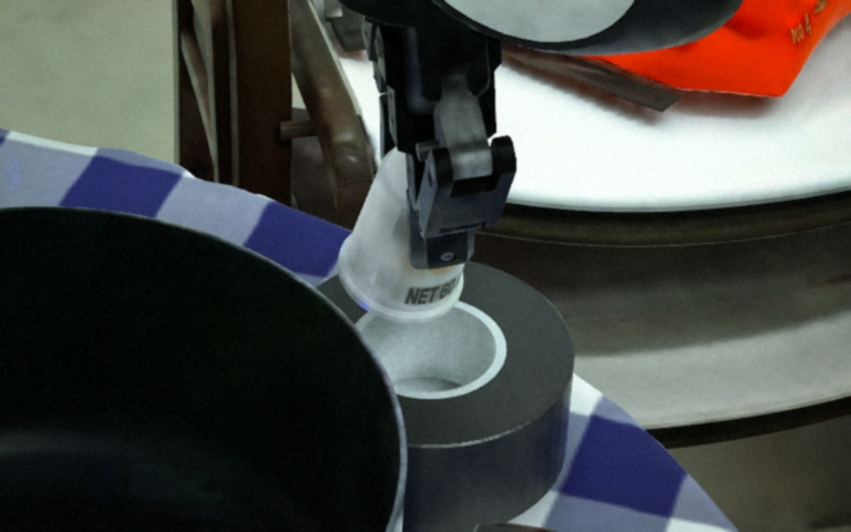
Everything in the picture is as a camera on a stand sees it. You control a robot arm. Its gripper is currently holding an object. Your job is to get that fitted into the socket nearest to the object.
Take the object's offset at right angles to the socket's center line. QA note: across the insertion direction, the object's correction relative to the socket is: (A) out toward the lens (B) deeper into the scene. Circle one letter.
A
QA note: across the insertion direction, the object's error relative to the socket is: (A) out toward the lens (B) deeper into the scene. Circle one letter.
B
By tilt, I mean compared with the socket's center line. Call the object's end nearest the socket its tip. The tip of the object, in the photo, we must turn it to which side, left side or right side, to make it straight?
right
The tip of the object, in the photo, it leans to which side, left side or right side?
left
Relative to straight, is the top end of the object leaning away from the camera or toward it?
It leans 9 degrees toward the camera.
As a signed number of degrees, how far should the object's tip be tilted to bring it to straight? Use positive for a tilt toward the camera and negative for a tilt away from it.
+9°
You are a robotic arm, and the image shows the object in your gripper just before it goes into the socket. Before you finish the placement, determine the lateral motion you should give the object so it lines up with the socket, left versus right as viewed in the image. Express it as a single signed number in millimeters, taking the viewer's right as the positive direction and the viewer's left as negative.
+11 mm
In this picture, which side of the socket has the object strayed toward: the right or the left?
It has strayed toward the left.
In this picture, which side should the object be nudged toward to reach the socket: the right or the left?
It should be nudged toward the right.
